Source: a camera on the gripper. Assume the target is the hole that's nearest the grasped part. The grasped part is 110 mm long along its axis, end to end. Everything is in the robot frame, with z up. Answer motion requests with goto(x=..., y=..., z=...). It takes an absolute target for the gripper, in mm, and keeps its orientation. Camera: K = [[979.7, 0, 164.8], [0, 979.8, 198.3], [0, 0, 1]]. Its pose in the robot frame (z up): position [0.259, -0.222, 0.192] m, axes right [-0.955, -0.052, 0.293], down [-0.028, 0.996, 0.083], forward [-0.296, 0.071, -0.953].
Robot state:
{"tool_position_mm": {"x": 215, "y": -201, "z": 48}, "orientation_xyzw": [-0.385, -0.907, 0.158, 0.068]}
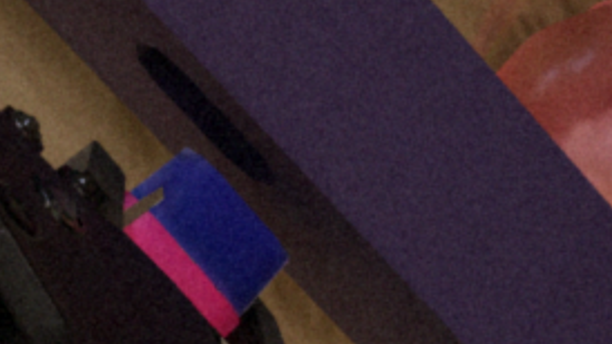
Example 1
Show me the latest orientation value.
[-0.385, -0.907, 0.158, 0.068]

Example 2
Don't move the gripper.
goto(x=215, y=-201, z=48)
